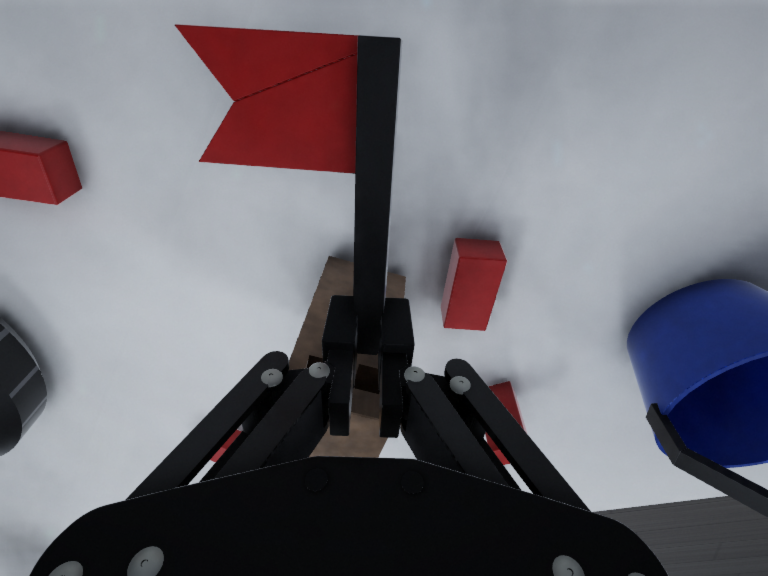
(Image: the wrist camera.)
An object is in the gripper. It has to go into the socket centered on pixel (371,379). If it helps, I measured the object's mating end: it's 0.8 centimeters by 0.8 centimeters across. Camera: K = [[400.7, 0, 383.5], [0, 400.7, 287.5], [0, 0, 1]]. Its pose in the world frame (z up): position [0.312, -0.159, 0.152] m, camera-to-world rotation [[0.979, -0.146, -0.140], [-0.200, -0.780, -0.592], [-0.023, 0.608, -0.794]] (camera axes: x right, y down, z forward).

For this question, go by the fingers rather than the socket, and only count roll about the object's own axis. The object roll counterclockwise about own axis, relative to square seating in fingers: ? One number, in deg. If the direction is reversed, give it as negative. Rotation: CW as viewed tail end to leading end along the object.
-5
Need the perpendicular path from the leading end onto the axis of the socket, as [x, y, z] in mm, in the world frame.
[5.0, -2.5, -5.6]
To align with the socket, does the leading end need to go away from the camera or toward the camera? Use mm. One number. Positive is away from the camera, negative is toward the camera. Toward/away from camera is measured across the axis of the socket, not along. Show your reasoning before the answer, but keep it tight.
Leading end at (367, 348), socket at (371, 379)
Gap along the axis ≈ 19.4 mm
Pushed straight in, it lands at (353, 390)
Its miss has a component of 16.3 px toward the camera
Scale that way ≈ 2.45 px/mm
Offset = 16.3 / 2.45 = 6.7 mm
Final answer: 6.7
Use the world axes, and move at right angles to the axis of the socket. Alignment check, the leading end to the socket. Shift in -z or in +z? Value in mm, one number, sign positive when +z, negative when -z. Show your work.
Move right ≈ 4.3 mm, along [0.87, -0.44, 0.21]
Move away from the camera ≈ 6.7 mm, along [0.19, -0.10, -0.98]
z: 4.3 × 0.21 + 6.7 × -0.98 = -5.7 mm
Final answer: -5.7
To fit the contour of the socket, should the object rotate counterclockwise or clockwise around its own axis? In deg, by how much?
0°
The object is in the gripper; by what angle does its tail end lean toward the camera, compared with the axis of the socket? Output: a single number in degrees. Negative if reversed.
-4
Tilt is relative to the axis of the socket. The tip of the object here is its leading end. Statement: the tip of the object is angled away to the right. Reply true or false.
true
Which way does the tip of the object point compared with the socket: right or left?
Right
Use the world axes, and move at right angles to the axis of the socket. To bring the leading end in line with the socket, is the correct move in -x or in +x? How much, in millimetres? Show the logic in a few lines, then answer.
Move right ≈ 4.3 mm, along [0.87, -0.44, 0.21]
Move away from the camera ≈ 6.7 mm, along [0.19, -0.10, -0.98]
x: 4.3 × 0.87 + 6.7 × 0.19 = 5.0 mm
Final answer: +x, 5.0 mm
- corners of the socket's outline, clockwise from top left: (358, 363), (387, 371), (385, 395), (353, 388)
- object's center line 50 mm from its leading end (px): (375, 173)
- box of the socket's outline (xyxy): [353, 363, 387, 395]
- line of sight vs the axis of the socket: 41°
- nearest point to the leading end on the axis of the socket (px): (386, 338)
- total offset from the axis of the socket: 7.9 mm
